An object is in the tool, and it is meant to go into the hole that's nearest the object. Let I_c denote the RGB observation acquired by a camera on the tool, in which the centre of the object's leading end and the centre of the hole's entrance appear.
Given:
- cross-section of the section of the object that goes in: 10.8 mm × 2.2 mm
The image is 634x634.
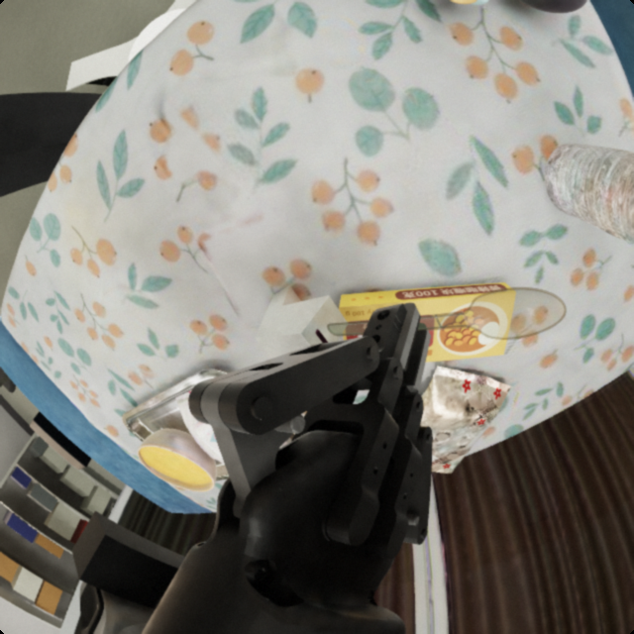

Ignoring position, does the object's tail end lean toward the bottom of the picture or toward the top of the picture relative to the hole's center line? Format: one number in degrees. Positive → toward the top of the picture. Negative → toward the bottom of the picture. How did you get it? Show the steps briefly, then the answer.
Leading end at (328, 330)
50 mm back along its center line: (398, 324)
If it were straight, that would be at (397, 322)
The difference has a component of 1.7 px toward the bottom of the picture
At about 1.96 px/mm, that's 1.7 / 1.96 = 0.9 mm
Its tail end leans asin(0.9 / 50) = 1° that way, so its leading end points toward the top of the picture
So: -1
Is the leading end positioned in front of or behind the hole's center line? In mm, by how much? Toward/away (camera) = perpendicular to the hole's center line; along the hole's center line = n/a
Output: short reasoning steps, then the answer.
Leading end at (328, 330), hole at (322, 338)
Gap along the axis ≈ 0.2 mm
Pushed straight in, it lands at (328, 330)
Its miss has a component of 6.8 px away from the viewer
Scale that way ≈ 1.17 px/mm
Offset = 6.8 / 1.17 = 5.8 mm
So: behind, 5.8 mm
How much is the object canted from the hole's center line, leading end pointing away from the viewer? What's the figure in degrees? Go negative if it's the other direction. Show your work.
If it were straight, the object would be seen about 45° from end-on
It's seen about 46° from end-on
Its tail end leans 46 - 45 = 1° away from the viewer, so its leading end points toward the viewer
So: -1
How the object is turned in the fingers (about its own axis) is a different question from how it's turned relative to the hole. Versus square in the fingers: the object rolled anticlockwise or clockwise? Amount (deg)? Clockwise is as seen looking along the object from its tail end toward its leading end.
anticlockwise, 1°
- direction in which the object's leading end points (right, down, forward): [-0.68, 0.09, 0.72]
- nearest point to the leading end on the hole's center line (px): (322, 338)
